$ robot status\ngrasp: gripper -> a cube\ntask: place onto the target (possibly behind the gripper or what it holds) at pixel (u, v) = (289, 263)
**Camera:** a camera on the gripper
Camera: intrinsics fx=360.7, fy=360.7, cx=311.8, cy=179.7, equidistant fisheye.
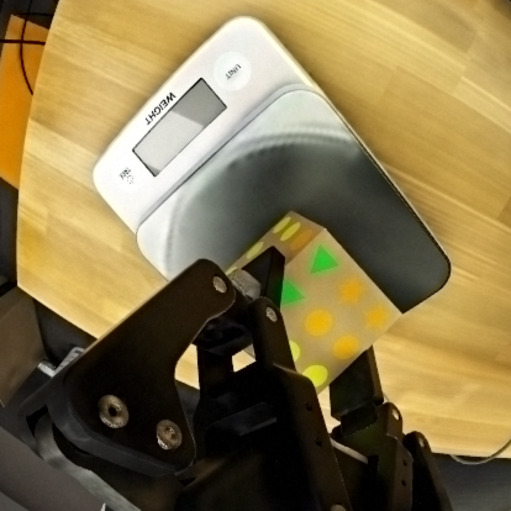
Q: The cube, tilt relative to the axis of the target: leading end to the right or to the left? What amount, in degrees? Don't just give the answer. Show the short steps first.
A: Leading end at (287, 281)
50 mm back along its center line: (314, 317)
If it were straight, that would be at (275, 344)
The difference has a component of 32.8 px to the right
At about 2.38 px/mm, that's 32.8 / 2.38 = 13.8 mm
Its back end leans asin(13.8 / 50) = 16° that way, so its leading end points to the left
Answer: 16° left
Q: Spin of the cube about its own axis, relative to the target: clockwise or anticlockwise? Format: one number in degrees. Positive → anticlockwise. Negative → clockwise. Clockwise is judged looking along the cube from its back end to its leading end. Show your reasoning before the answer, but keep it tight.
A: Across its leading end, its midline runs from (250, 315) to (323, 246)
Matched to the target, that would run from (250, 315) to (323, 246)
So it's rolled about 0°
Answer: 0
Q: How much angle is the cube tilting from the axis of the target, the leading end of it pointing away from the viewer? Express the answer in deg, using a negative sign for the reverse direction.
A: 18
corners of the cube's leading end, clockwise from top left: (214, 281), (291, 210), (353, 278), (284, 344)
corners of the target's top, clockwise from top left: (124, 238), (304, 73), (462, 276), (281, 381)
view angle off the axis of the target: 31°
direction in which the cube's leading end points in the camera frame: [-0.29, -0.04, 0.96]
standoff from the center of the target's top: 17.0 mm
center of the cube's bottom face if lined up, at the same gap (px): (286, 279)
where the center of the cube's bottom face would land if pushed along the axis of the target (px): (290, 265)
